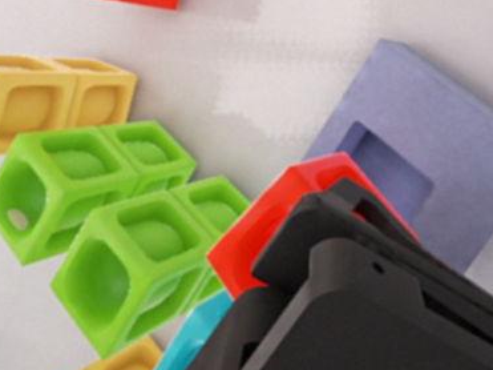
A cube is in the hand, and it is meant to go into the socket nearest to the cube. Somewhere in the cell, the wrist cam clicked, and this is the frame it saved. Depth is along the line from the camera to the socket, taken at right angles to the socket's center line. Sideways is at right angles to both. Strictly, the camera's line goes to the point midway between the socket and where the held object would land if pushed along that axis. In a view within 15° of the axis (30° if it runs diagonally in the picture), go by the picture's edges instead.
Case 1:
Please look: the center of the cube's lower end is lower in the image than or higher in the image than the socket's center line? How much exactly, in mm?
9.6 mm lower
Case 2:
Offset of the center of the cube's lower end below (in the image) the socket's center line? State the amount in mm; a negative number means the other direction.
9.6
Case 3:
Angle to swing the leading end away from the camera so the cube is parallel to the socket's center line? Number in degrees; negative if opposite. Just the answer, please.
-2.6
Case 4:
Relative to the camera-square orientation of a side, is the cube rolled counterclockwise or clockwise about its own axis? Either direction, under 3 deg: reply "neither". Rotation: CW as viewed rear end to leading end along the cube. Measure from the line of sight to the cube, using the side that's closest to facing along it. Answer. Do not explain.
counterclockwise
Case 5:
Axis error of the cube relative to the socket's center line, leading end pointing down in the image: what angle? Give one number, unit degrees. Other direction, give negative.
0.3
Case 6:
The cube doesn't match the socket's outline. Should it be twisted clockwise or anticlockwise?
anticlockwise
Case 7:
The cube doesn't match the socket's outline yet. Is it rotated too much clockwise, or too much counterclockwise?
It's rotated too much clockwise.
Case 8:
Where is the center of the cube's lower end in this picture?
[343, 232]
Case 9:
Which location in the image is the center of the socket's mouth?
[366, 191]
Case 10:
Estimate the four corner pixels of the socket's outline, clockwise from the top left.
[355, 118], [436, 184], [378, 267], [304, 197]
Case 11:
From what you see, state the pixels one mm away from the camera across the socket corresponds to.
2.0
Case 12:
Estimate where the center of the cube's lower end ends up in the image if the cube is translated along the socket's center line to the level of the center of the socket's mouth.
[376, 211]
